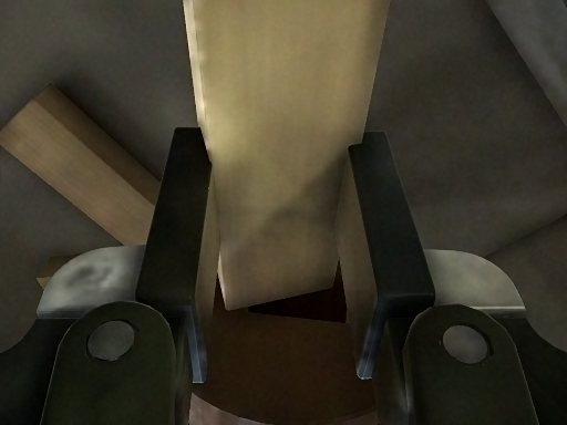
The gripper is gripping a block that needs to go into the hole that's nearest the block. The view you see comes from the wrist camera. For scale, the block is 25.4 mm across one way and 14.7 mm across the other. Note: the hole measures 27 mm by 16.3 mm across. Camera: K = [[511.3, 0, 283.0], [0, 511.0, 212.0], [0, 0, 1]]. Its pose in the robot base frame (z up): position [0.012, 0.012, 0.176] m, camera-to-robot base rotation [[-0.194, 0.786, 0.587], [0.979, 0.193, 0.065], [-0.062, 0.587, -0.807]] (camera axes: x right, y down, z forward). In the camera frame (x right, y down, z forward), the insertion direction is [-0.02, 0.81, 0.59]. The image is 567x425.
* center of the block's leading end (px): (273, 273)
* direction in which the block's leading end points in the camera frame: [-0.03, 0.64, 0.77]
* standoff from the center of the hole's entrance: 5.8 mm
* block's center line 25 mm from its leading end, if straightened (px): (273, 185)
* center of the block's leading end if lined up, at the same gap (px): (295, 274)
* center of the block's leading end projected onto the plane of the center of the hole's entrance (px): (273, 291)
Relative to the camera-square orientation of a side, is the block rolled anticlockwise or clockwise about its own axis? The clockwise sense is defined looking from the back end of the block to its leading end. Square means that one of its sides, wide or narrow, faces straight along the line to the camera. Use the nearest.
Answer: anticlockwise
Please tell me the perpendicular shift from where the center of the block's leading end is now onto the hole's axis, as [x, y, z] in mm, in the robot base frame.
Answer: [-1.0, 5.3, -0.3]
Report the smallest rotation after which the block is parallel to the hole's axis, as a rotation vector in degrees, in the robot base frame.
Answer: [2, -14, 2]
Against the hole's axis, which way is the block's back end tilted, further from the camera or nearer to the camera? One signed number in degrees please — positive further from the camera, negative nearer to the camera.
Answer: -14
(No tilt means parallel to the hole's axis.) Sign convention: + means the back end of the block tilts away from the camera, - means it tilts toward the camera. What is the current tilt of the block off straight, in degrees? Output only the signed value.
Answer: -14
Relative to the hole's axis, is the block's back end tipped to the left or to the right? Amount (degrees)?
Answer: 1° right
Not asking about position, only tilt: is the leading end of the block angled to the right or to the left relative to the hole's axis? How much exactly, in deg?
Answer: 1° left
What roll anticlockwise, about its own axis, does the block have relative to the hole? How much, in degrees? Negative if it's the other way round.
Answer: 23
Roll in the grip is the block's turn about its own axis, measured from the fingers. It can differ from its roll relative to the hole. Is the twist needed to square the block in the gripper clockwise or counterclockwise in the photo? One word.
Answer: clockwise
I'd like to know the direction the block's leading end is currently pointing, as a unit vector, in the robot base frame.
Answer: [0.96, 0.14, -0.24]
